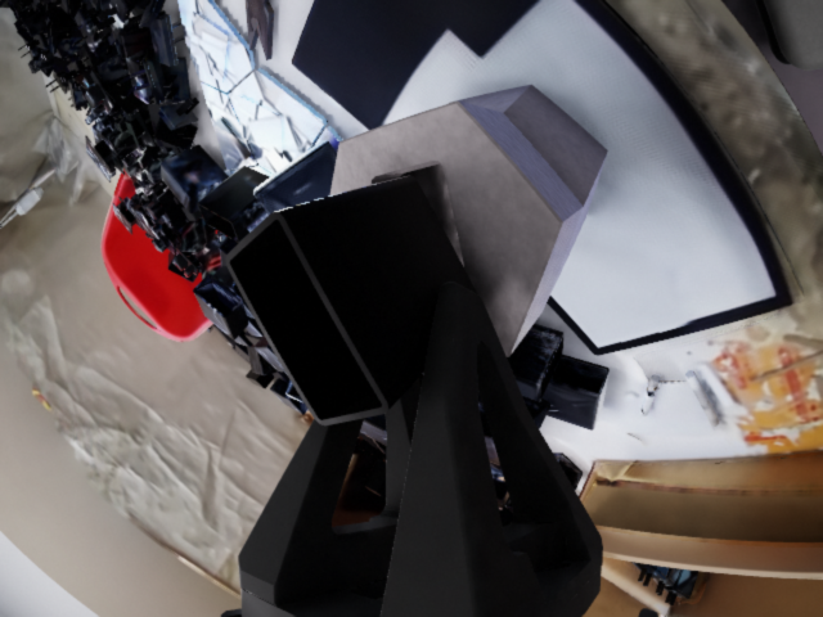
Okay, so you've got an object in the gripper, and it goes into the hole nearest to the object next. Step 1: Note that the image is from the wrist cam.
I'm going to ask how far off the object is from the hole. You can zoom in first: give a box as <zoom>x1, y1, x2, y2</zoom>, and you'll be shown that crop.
<zoom>200, 30, 530, 360</zoom>
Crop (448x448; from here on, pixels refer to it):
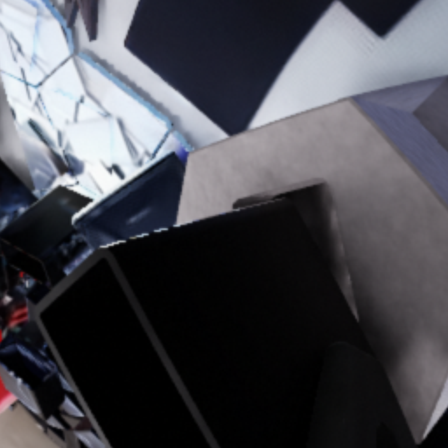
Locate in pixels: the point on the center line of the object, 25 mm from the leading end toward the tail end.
(232, 346)
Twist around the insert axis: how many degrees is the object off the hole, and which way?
16°, counterclockwise
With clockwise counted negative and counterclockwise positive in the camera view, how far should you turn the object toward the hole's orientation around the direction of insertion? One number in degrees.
-16°
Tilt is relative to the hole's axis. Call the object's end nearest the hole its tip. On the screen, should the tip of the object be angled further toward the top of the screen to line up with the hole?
No
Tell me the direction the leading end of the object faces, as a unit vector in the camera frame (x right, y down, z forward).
[0.48, -0.38, 0.79]
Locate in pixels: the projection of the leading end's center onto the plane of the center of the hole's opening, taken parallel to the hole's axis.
(304, 303)
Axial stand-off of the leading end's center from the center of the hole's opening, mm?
3.0 mm
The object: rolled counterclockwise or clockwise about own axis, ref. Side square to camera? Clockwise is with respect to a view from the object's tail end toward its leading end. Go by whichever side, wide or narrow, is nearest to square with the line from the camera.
clockwise
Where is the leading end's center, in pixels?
(297, 306)
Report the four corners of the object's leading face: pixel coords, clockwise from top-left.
(213, 243), (290, 192), (388, 377), (303, 409)
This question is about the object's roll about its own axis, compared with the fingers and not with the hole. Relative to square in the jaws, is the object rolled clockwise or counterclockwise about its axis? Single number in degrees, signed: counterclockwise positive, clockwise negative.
+5
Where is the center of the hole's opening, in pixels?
(298, 288)
